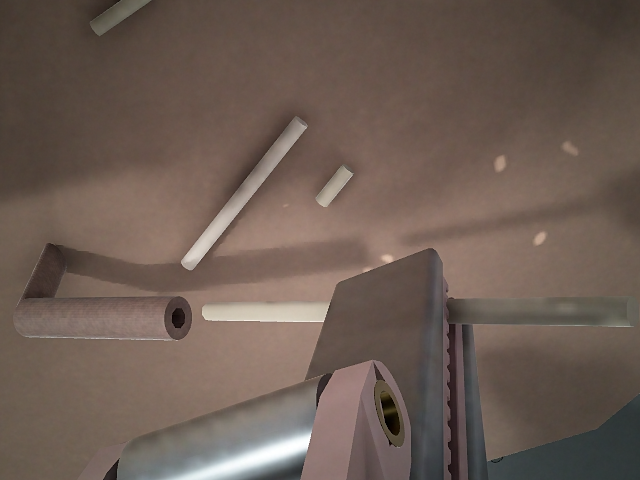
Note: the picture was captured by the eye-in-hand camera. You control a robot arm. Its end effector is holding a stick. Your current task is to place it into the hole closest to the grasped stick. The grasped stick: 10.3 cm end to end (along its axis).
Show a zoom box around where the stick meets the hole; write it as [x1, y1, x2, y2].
[140, 270, 330, 460]
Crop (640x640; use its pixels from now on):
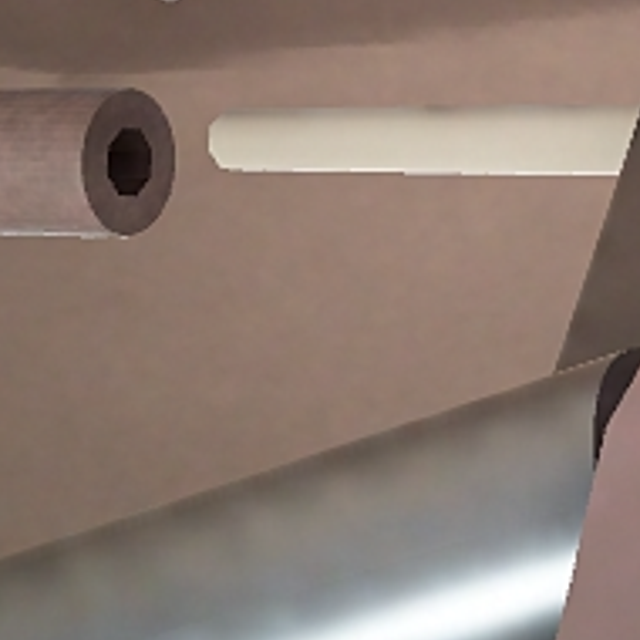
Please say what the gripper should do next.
Swing the stick's tail end 17.7° away from the camera, pivoting on its leading end. Shift the stick 1.7 mm down in the image. Then slide it straight in.
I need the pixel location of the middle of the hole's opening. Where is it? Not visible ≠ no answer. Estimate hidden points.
[129, 162]
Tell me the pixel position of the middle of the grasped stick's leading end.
[233, 139]
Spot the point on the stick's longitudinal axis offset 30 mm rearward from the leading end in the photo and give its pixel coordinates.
[509, 139]
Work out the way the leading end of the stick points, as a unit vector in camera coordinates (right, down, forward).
[-0.69, 0.07, 0.72]
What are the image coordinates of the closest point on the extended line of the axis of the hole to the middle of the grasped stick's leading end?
[233, 162]
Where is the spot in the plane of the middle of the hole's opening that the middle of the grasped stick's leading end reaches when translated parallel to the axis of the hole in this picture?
[130, 139]
